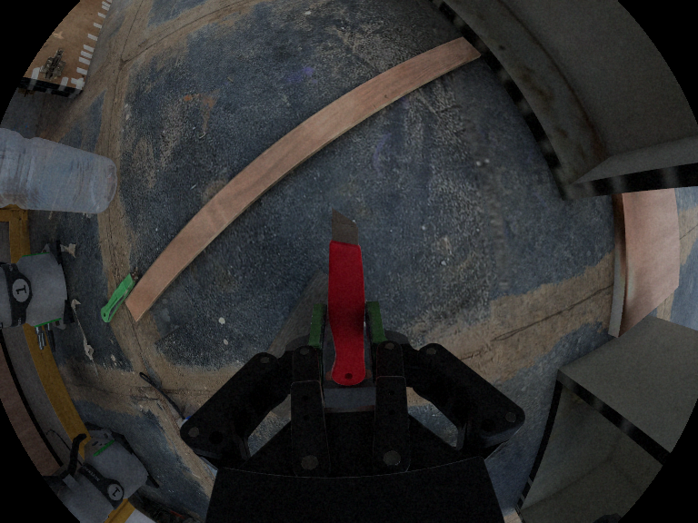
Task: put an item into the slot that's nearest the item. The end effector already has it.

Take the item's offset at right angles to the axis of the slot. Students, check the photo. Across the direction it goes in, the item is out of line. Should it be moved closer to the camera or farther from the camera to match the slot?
Farther
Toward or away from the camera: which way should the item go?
Away from the camera
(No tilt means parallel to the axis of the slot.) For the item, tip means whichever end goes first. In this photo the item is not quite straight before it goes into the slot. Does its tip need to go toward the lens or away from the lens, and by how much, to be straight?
Toward the lens, 23°
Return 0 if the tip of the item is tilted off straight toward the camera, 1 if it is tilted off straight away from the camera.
1
